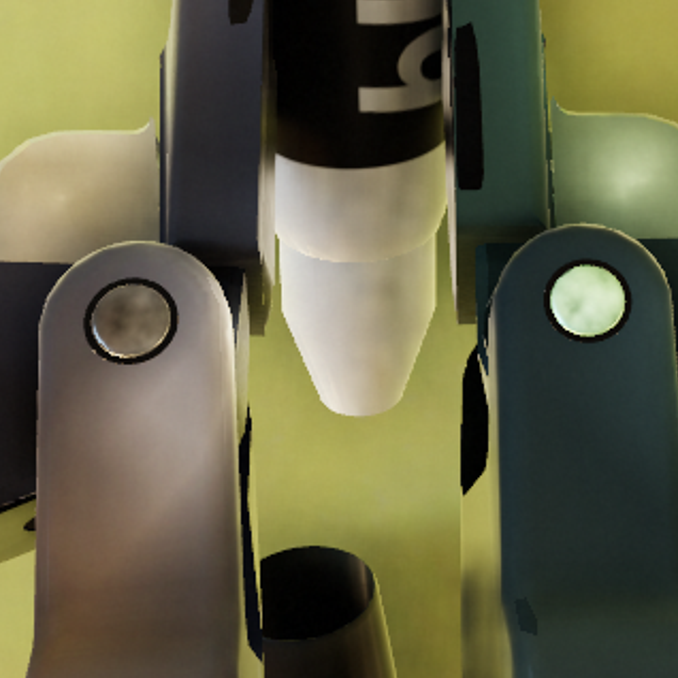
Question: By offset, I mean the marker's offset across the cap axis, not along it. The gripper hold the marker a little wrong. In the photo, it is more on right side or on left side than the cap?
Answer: Right side

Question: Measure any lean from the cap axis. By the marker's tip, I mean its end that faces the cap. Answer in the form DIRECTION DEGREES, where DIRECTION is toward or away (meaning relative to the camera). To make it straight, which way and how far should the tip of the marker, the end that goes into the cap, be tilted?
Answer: toward 4

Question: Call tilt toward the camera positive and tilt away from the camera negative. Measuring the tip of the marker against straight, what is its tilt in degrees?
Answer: -4°

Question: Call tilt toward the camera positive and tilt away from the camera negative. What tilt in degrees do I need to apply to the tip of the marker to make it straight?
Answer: +4°

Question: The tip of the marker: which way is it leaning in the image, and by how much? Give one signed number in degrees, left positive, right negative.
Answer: 3°

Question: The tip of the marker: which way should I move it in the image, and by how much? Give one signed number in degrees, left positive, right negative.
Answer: -3°

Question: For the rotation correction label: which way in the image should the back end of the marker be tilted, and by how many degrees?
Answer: Left, 3°
